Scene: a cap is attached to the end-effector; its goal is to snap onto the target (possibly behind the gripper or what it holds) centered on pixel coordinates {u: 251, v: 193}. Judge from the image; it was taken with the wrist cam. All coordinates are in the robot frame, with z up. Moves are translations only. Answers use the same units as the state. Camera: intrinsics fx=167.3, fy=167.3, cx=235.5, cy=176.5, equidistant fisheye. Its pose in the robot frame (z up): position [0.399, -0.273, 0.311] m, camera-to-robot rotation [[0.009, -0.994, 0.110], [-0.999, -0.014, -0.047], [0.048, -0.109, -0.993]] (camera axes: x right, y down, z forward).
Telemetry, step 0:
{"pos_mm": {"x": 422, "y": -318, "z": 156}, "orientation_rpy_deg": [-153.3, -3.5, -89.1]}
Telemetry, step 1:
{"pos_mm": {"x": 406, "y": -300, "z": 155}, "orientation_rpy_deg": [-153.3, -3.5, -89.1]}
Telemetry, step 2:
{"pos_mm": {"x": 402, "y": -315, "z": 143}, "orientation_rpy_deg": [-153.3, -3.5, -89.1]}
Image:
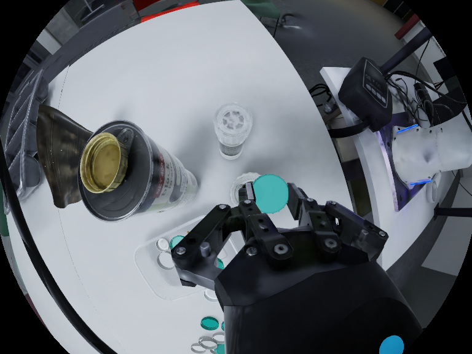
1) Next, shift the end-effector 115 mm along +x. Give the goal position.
{"x": 517, "y": -315, "z": 143}

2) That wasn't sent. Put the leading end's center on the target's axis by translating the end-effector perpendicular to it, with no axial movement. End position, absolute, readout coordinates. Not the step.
{"x": 402, "y": -299, "z": 143}
